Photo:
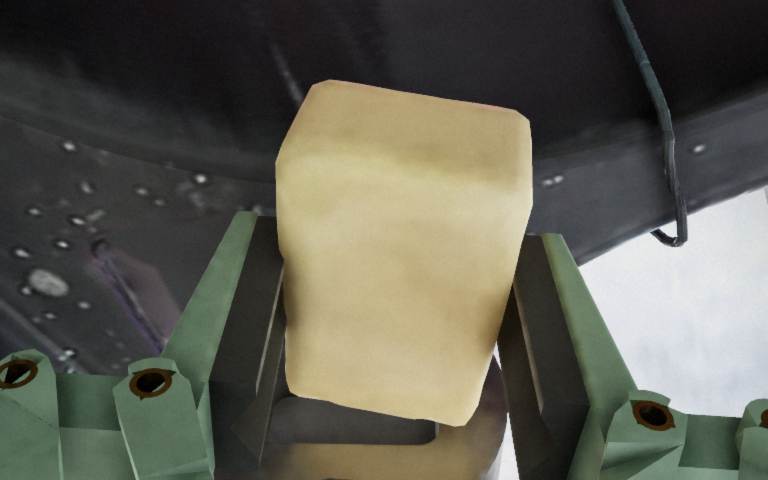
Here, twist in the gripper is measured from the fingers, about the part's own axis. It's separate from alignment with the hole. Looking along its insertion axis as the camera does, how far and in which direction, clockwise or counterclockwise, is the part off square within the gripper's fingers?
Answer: It's 8° clockwise off square in the fingers.

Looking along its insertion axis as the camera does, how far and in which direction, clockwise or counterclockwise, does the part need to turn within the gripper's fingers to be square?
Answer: It needs to turn 8° counterclockwise in the fingers.

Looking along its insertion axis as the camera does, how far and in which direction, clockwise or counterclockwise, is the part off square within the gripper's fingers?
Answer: It's 8° clockwise off square in the fingers.

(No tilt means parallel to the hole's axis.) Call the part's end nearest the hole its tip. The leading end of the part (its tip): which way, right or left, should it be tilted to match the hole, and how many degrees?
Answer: Right, 6°

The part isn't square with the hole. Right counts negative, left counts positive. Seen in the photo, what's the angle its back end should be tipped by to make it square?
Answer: 6°

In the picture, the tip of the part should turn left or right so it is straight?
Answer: right

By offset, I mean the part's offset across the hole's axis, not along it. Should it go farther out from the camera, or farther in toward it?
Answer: Farther out from the camera, 1 mm.

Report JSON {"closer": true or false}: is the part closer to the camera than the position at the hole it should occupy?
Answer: {"closer": true}

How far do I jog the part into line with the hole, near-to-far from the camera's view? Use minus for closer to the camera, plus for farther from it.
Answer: +1 mm

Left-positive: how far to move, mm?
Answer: 10 mm

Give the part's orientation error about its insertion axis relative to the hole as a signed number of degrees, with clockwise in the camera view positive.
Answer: 8°

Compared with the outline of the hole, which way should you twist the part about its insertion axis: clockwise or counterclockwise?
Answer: Twist it counterclockwise.
